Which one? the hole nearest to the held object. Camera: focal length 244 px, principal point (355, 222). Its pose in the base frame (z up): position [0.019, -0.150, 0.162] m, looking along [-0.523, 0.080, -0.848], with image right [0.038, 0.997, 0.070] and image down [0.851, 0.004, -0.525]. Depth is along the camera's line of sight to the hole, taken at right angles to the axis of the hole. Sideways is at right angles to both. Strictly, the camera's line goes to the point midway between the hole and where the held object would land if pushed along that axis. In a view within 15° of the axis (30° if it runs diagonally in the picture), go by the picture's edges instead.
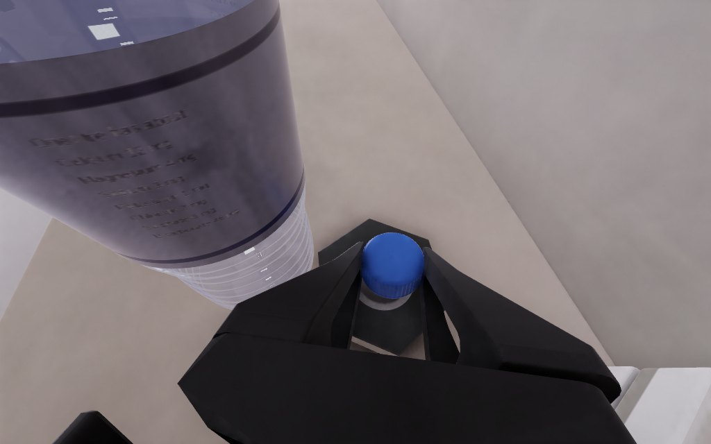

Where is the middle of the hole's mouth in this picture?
(382, 276)
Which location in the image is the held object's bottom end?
(391, 270)
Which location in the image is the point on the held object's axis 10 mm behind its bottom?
(392, 259)
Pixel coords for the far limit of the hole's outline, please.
(392, 256)
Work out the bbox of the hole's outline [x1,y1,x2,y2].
[356, 253, 407, 303]
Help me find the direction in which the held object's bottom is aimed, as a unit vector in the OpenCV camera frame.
[0.05, 0.63, 0.77]
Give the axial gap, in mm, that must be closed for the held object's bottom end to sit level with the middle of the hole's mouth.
22.0 mm
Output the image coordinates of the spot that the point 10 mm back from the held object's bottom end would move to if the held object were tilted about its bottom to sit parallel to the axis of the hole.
(395, 262)
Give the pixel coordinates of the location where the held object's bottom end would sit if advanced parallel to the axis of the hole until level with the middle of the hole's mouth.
(383, 283)
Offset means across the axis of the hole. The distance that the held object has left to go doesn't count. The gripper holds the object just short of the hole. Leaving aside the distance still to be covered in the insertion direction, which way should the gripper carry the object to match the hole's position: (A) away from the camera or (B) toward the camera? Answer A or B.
A
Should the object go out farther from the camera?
Yes
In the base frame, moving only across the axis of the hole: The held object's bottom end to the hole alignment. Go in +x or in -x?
-x
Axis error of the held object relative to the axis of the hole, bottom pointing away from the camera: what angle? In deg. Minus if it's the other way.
-3
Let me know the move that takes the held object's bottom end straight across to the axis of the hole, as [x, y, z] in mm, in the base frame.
[-4.1, -0.5, 0.0]
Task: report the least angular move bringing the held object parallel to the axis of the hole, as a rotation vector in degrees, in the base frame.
[-7, 8, 0]
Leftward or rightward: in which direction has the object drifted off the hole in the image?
Rightward
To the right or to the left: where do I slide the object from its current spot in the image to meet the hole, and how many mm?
To the left, 2.6 mm
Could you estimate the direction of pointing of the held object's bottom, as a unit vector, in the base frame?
[0.14, 0.12, -0.98]
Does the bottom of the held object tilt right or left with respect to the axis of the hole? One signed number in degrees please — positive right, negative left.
10
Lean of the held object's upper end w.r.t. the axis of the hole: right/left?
left
